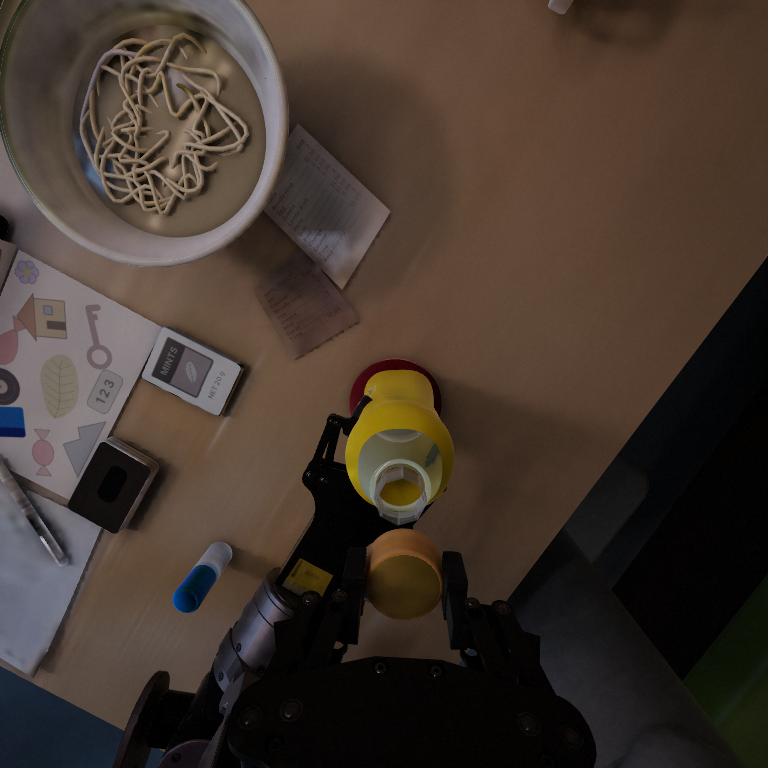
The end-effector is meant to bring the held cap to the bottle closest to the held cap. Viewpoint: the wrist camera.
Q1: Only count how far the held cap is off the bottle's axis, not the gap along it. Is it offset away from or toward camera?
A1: Away

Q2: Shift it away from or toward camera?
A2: Toward
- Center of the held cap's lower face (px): (403, 562)
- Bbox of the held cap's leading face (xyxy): [366, 527, 441, 595]
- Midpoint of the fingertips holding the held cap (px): (404, 572)
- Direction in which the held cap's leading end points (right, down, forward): [0.03, -0.19, 0.98]
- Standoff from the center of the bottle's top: 0.031 m
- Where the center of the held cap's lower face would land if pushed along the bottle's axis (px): (402, 524)
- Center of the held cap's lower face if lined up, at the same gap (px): (401, 534)
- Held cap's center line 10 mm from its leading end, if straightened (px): (404, 576)
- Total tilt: 1 degree
